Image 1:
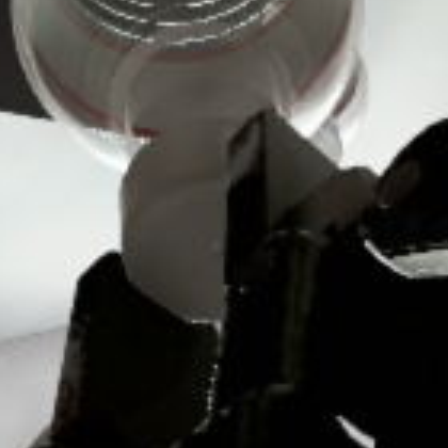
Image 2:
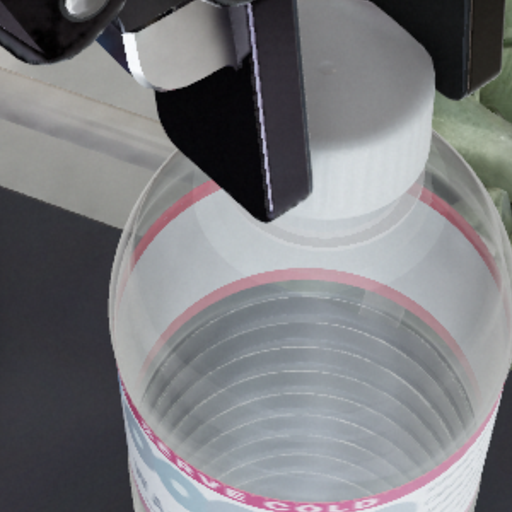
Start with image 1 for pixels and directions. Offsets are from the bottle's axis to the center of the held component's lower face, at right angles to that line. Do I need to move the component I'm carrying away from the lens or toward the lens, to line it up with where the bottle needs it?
I need to move it toward the lens.

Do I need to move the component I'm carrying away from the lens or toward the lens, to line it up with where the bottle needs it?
I need to move it toward the lens.

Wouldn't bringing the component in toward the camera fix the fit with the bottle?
Yes
